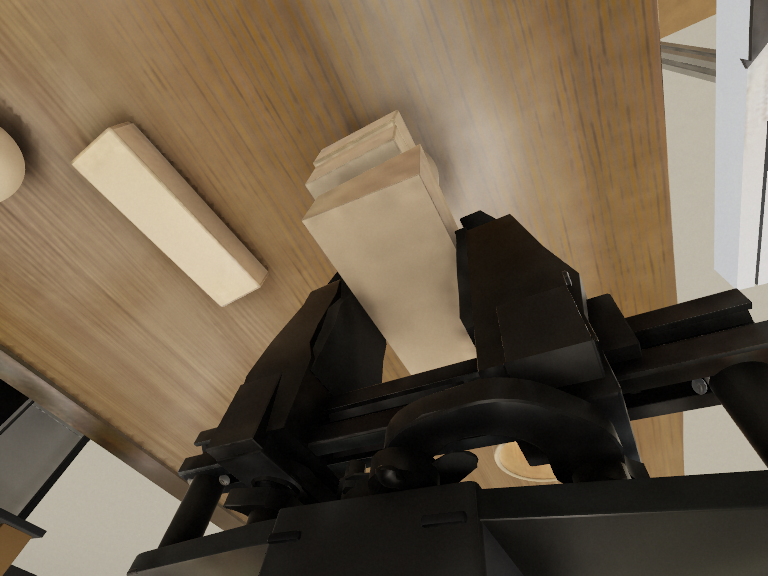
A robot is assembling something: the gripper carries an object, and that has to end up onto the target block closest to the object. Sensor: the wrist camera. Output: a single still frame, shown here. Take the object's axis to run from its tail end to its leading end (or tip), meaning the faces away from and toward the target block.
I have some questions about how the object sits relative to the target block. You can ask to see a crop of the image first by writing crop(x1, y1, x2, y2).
crop(180, 0, 630, 450)
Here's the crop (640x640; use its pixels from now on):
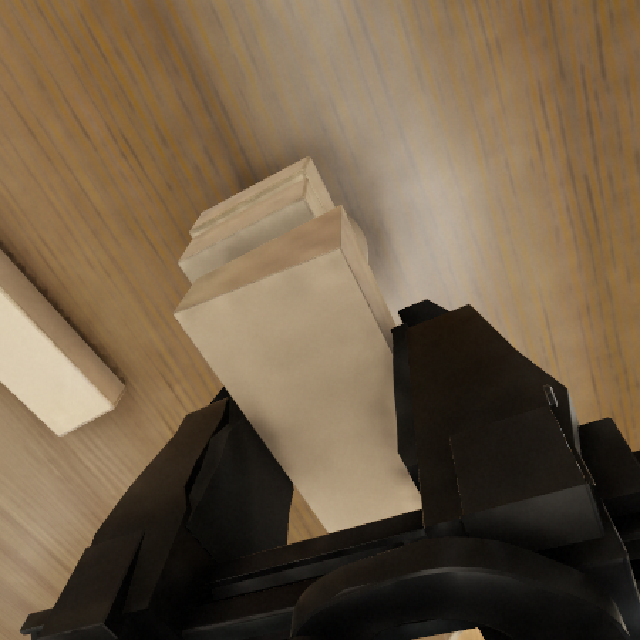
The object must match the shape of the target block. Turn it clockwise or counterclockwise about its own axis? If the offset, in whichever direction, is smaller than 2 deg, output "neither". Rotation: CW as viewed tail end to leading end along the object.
neither
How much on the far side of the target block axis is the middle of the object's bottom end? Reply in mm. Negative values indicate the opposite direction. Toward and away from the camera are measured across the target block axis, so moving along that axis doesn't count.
-3
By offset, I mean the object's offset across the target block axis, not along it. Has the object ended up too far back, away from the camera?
No
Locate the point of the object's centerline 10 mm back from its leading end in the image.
(339, 411)
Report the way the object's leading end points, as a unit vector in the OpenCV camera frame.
[0.11, -0.58, 0.81]
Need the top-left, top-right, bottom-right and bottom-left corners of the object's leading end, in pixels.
(195, 278), (341, 203), (463, 467), (341, 503)
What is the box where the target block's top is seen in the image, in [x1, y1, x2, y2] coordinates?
[174, 190, 425, 466]
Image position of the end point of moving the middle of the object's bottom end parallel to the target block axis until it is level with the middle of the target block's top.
(343, 342)
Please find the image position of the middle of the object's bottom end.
(341, 381)
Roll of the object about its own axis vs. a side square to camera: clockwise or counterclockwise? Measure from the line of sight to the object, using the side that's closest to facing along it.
counterclockwise
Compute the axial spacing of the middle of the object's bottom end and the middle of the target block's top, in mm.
16
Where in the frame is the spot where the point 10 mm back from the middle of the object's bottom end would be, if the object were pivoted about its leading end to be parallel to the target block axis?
(339, 411)
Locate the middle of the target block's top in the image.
(309, 351)
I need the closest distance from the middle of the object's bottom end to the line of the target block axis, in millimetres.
8
